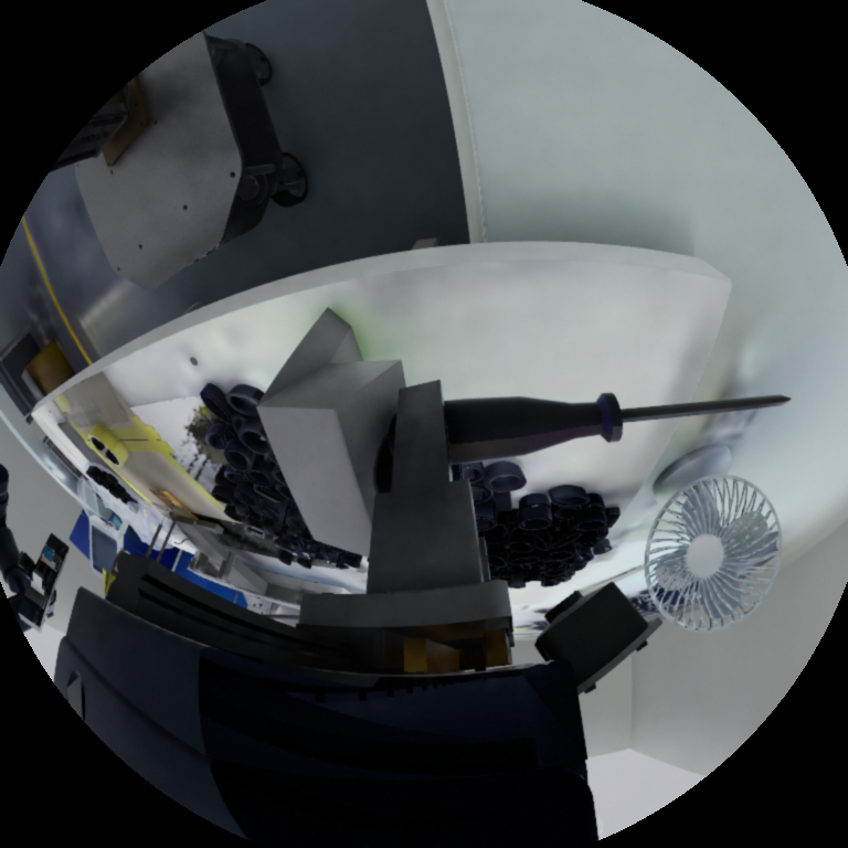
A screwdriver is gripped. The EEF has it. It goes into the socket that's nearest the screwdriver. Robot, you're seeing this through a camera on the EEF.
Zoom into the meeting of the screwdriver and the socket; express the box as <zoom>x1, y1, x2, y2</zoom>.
<zoom>360, 190, 740, 570</zoom>
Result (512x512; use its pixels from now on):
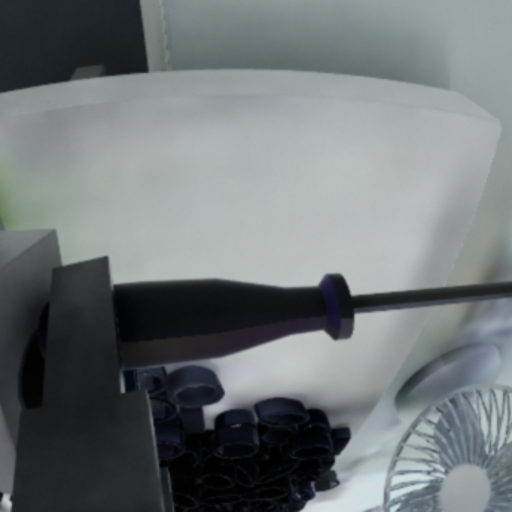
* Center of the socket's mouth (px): (46, 371)
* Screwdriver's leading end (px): (51, 333)
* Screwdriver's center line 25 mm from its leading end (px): (127, 326)
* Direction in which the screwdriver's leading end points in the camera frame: [-0.94, 0.09, 0.33]
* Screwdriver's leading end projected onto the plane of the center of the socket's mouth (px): (47, 332)
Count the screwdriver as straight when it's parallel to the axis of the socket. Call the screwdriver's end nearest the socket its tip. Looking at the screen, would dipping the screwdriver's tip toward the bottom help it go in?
No
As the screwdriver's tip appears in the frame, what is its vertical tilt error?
Tip tilted down
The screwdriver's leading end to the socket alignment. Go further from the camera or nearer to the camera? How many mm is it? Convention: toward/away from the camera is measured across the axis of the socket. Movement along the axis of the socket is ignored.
Further, 1.6 mm
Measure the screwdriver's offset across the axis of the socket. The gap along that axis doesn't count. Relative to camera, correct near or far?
Far
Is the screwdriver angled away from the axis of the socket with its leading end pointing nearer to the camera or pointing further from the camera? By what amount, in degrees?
Nearer, 2°
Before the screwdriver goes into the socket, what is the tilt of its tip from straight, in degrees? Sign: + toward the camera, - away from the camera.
+2°
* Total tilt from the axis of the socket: 9°
